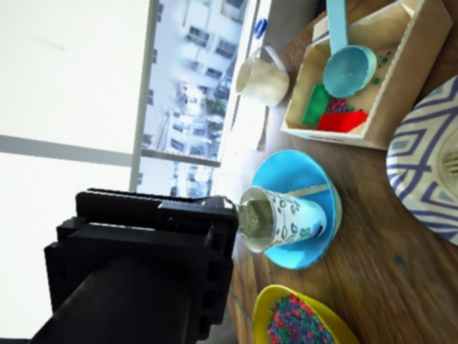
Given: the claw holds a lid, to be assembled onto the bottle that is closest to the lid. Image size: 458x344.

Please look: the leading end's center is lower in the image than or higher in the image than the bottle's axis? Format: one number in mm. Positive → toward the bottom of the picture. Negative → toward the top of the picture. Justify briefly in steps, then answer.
Leading end at (227, 217), bottle at (233, 218)
Gap along the axis ≈ 15.9 mm
Pushed straight on, it lands at (239, 217)
Its miss has a component of 1.1 px toward the top of the picture
Scale that way ≈ 0.82 px/mm
Offset = 1.1 / 0.82 = 1.3 mm
Final answer: -1.3
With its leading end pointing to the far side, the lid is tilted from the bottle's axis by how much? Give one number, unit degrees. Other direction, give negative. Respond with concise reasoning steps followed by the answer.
If it were straight, the lid would be seen about 64° from end-on
It's seen about 58° from end-on
Its tail end leans 64 - 58 = 6° to the near side, so its leading end points to the far side
Final answer: 6
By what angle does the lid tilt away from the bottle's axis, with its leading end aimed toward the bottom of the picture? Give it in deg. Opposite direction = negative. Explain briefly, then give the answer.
Leading end at (227, 217)
10 mm back along its center line: (220, 218)
If it were straight, that would be at (219, 217)
The difference has a component of 1.4 px toward the bottom of the picture
At about 0.9 px/mm, that's 1.4 / 0.9 = 1.6 mm
Its tail end leans asin(1.6 / 10) = 9° that way, so its leading end points toward the top of the picture
Final answer: -9
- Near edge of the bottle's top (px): (241, 218)
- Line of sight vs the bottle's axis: 62°
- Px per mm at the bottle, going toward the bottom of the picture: 0.8
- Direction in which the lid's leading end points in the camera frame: [0.83, 0.01, 0.56]
